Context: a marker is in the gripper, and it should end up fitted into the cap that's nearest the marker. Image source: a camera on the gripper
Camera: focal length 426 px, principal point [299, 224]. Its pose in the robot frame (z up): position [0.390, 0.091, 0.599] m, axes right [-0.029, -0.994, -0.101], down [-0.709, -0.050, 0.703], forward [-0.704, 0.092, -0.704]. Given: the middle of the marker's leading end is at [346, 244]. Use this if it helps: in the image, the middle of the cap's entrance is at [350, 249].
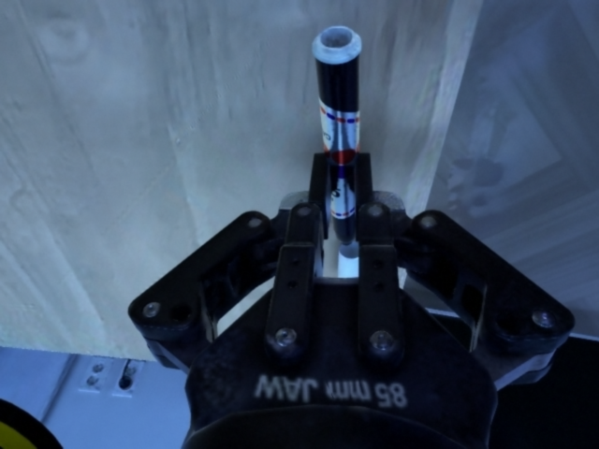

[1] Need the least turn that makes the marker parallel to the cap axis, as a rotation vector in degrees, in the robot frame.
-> [0, 14, -4]
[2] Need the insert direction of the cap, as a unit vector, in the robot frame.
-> [-1.00, 0.00, 0.00]
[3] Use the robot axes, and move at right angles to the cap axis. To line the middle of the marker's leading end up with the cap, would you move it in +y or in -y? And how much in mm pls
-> -y, 3 mm
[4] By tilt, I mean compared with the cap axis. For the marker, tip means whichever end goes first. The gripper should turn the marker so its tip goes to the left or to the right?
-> So the tip goes to the left.
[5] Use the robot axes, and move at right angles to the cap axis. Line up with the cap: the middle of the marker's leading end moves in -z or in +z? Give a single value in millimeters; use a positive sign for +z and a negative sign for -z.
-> 2
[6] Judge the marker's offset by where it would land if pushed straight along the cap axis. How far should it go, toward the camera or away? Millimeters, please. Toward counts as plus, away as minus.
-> +2 mm
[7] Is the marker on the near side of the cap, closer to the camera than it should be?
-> No
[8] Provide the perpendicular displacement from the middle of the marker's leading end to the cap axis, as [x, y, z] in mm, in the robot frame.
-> [0.0, -2.8, 2.4]
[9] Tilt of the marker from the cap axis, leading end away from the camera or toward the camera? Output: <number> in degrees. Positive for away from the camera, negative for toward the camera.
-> 14
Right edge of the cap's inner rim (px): [362, 250]
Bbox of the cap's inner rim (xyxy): [339, 241, 362, 258]
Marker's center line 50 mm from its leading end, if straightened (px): [351, 180]
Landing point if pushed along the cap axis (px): [346, 246]
